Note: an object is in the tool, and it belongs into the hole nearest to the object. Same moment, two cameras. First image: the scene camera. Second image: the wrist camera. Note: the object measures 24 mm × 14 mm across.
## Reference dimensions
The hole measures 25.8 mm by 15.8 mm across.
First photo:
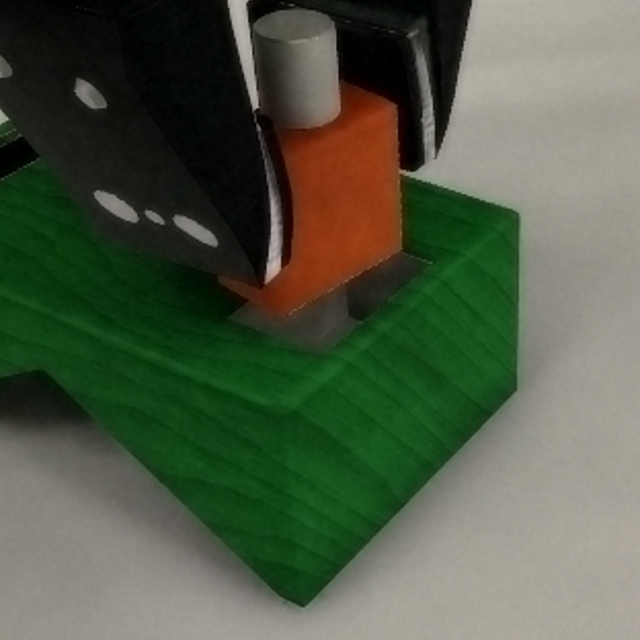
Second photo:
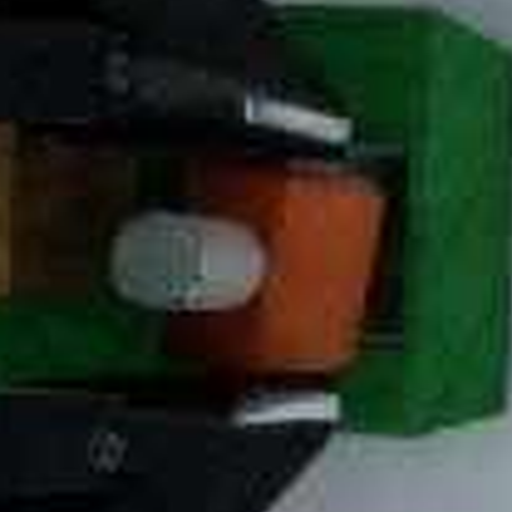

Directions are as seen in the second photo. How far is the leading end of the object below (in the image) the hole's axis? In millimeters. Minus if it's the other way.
4
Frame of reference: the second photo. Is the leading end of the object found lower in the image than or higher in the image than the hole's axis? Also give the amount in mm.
Lower, 4 mm
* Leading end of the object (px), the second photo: [323, 268]
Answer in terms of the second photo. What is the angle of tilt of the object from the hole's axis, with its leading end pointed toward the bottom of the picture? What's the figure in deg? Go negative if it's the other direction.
0
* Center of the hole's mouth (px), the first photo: [332, 285]
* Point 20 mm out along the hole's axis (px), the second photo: [263, 236]
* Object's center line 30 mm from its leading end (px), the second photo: [190, 262]
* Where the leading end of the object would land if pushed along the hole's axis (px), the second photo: [337, 268]
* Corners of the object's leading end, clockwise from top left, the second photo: [293, 170], [389, 190], [353, 366], [256, 345]
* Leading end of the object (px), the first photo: [313, 271]
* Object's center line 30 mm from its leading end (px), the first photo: [297, 69]
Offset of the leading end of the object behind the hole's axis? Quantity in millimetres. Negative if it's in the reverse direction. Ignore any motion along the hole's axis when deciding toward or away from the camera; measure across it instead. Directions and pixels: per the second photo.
0
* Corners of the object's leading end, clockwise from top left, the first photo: [215, 289], [342, 222], [407, 254], [281, 327]
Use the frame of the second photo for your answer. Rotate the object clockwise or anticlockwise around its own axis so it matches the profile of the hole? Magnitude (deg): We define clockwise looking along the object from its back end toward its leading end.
Anticlockwise, 10 degrees
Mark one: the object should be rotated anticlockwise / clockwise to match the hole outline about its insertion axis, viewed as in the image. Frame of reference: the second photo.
anticlockwise
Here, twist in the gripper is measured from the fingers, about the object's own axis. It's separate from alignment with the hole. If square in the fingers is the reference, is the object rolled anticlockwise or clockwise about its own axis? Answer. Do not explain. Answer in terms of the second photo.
Clockwise
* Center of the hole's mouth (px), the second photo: [340, 242]
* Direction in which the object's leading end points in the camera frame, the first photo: [0.00, 0.84, 0.55]
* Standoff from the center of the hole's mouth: 4 mm
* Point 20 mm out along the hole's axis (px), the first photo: [323, 158]
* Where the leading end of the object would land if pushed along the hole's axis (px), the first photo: [315, 296]
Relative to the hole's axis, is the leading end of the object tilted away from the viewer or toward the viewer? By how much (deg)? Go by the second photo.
0 degrees
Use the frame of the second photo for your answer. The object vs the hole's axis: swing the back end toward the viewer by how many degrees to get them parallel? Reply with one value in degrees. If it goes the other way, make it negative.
0
